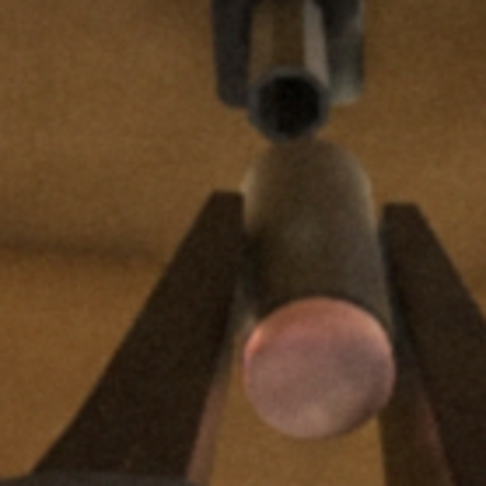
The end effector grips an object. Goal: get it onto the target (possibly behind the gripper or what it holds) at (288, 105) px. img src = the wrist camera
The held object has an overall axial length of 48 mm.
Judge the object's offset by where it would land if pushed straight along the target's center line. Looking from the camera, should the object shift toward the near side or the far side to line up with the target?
Near side
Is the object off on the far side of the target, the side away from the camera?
Yes
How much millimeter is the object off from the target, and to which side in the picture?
2 mm to the right
